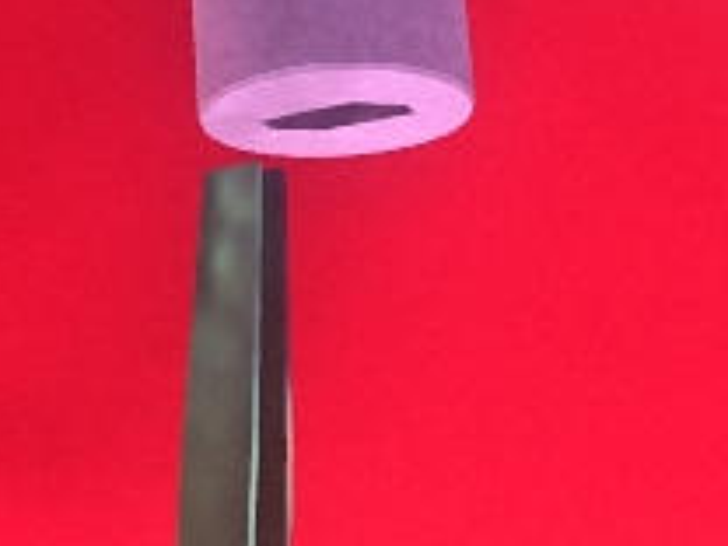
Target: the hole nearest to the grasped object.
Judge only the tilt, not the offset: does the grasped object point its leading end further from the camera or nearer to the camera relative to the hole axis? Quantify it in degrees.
9 degrees further
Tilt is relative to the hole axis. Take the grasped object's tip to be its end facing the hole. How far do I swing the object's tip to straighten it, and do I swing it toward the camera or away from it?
9°, toward the camera
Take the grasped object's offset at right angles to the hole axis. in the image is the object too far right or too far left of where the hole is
too far left
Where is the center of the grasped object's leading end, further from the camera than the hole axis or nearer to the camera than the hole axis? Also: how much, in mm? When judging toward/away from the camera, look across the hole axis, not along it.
1 mm nearer
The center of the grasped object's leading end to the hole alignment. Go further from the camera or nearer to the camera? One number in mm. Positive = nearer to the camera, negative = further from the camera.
-1
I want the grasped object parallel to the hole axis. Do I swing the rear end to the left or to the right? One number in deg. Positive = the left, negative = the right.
-4
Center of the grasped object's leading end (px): (244, 168)
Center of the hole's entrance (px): (337, 116)
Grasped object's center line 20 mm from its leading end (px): (237, 392)
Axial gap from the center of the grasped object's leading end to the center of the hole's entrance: 4 mm
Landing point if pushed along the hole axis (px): (242, 119)
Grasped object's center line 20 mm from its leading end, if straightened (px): (258, 399)
